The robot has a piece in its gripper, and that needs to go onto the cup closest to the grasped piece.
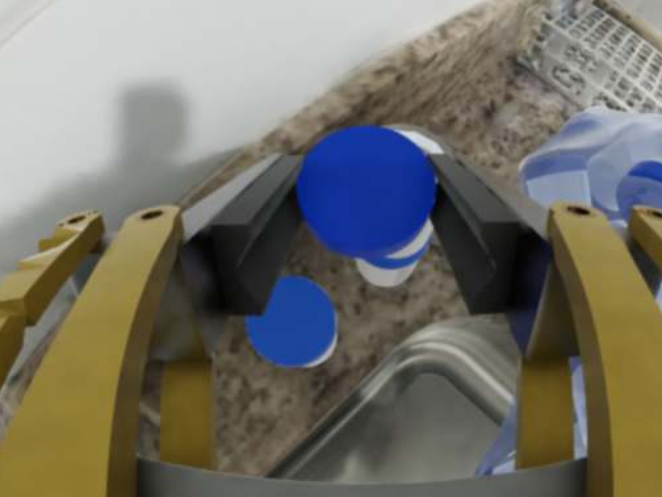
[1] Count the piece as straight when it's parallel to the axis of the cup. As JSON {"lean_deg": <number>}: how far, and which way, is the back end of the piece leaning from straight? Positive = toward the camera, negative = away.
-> {"lean_deg": 5}
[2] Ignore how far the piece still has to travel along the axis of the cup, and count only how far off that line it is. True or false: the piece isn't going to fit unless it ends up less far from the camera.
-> False
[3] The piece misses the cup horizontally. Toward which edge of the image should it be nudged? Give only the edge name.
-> right
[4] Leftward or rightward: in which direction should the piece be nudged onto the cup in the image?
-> Rightward
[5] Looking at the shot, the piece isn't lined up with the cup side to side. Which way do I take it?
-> Right
